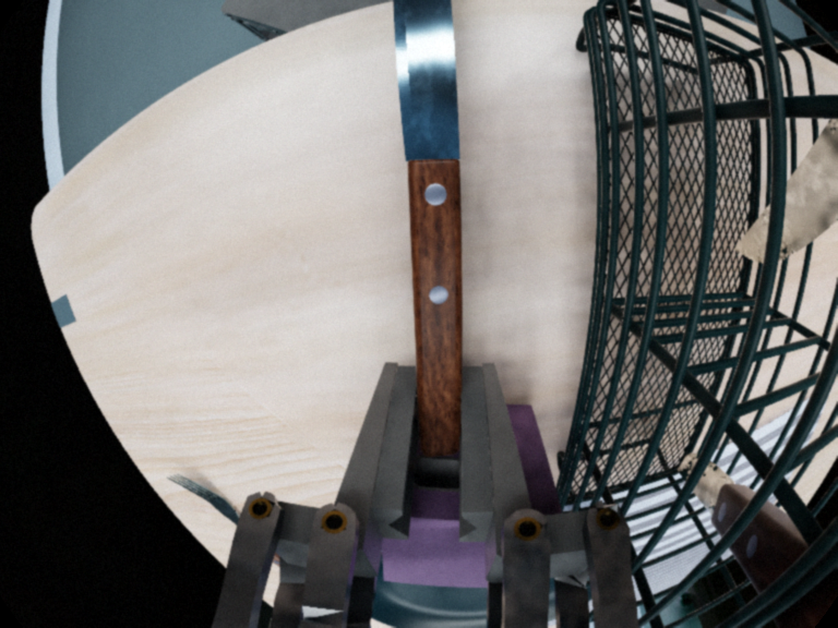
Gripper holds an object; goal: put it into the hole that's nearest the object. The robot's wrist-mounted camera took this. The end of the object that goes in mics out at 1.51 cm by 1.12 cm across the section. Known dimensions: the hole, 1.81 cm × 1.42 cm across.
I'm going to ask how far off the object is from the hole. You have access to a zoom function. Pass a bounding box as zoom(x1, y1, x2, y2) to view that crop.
zoom(330, 280, 540, 490)
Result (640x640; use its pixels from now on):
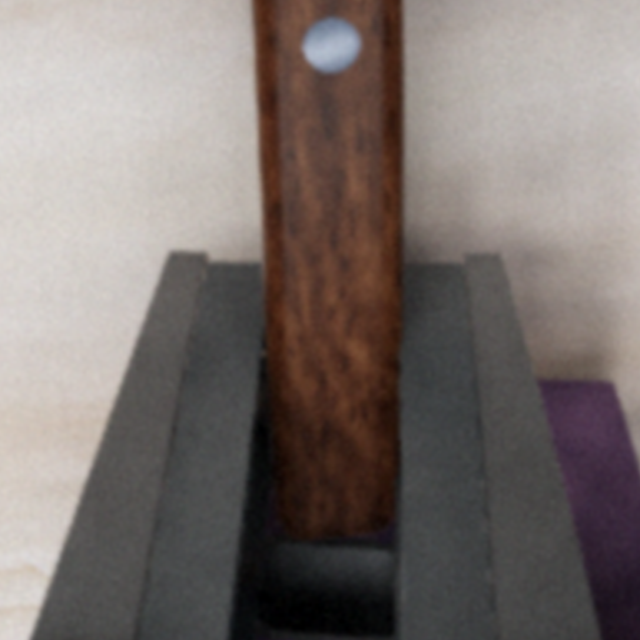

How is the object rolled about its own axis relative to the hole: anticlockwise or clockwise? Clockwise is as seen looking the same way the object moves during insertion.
anticlockwise

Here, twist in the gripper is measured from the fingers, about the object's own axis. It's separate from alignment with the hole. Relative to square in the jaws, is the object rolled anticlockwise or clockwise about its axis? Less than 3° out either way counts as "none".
anticlockwise

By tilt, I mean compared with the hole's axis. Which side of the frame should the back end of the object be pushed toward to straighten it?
Right

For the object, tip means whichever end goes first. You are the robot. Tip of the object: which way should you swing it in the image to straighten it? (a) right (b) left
b

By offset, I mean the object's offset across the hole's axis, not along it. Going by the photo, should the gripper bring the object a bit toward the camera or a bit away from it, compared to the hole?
A bit toward the camera, 11 mm.

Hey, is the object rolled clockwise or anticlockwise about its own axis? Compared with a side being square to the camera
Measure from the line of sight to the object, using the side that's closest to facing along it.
anticlockwise

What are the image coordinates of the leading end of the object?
[334, 519]

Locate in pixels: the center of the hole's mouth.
[333, 589]

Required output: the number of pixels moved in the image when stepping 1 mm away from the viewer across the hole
6.2

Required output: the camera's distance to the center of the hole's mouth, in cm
12.7 cm

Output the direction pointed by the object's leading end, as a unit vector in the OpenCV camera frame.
[0.04, 0.93, 0.37]

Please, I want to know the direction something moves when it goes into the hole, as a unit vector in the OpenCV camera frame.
[-0.05, 0.93, 0.37]

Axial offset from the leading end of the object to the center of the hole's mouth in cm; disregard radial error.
0.1 cm

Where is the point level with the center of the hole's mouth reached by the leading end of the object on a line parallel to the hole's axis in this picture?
[334, 525]

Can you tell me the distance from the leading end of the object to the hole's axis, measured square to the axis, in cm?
1.1 cm
